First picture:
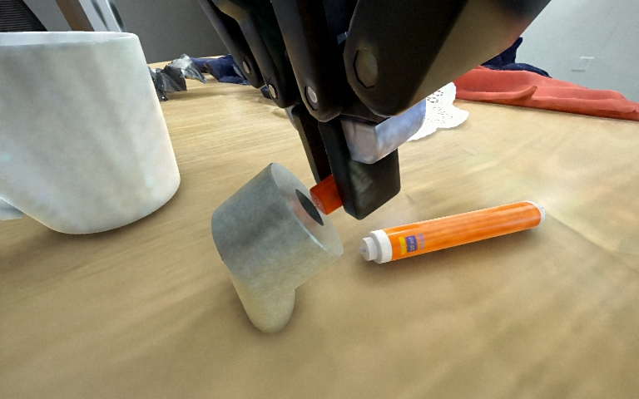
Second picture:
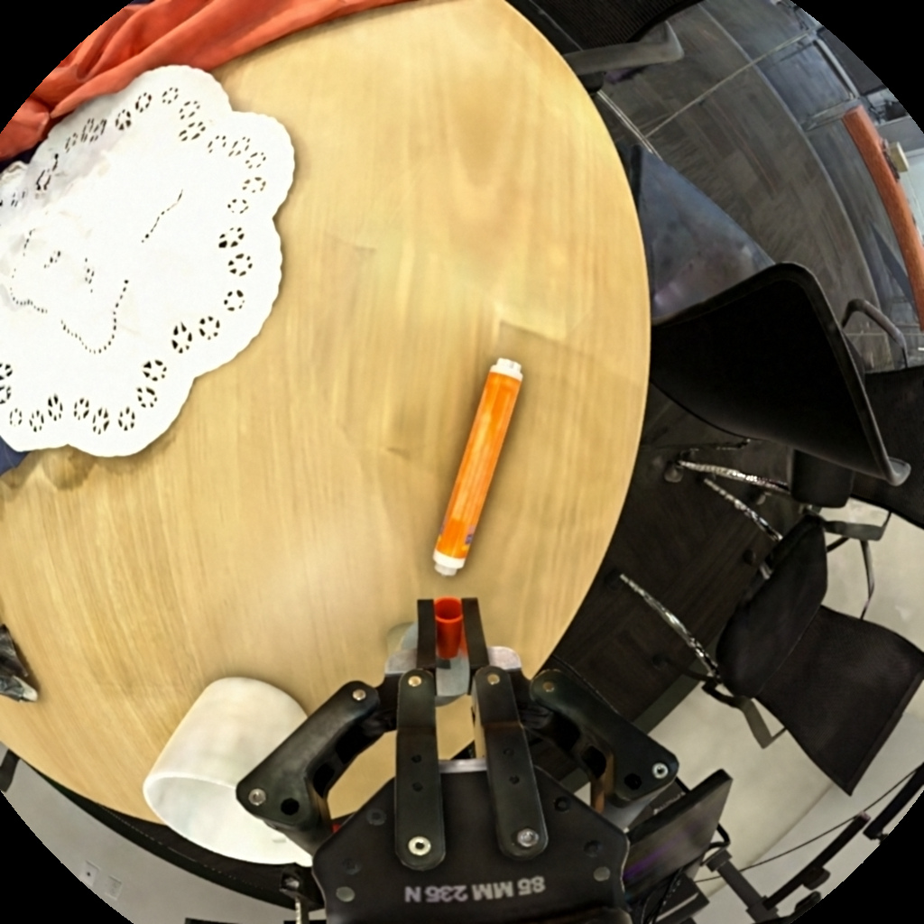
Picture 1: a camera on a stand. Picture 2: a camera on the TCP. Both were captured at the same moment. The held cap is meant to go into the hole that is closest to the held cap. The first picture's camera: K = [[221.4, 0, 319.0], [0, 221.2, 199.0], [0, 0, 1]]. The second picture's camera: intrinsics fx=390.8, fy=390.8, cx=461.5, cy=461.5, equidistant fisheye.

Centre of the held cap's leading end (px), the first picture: [317, 202]
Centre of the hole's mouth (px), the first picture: [309, 207]
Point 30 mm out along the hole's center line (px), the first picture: [377, 155]
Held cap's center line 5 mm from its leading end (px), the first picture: [328, 195]
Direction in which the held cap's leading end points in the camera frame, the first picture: [-0.81, 0.52, -0.26]
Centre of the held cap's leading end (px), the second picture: [447, 650]
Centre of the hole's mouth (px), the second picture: [445, 653]
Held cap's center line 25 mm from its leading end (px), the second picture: [448, 613]
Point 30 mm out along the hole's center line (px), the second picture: [467, 630]
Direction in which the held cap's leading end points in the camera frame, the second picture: [-0.03, 0.92, 0.40]
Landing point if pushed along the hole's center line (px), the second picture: [445, 652]
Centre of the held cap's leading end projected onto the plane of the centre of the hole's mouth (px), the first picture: [310, 207]
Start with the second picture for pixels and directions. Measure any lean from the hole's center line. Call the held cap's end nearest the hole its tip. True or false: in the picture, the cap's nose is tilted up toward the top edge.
False
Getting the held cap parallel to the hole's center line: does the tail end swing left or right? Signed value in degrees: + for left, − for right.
-16
